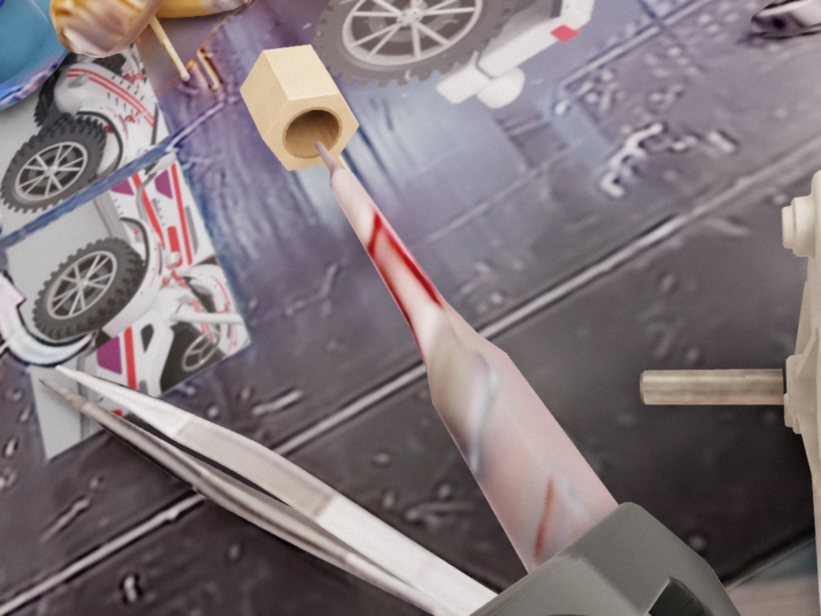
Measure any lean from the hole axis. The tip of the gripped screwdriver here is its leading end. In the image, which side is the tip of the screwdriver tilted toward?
Left
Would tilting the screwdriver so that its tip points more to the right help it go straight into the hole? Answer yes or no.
yes
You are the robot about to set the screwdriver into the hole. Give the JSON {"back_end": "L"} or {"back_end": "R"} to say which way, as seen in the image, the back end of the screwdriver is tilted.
{"back_end": "R"}
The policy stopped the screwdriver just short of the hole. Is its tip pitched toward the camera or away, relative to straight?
Its tip is pitched toward the camera.
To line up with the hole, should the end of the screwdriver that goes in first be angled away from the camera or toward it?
away
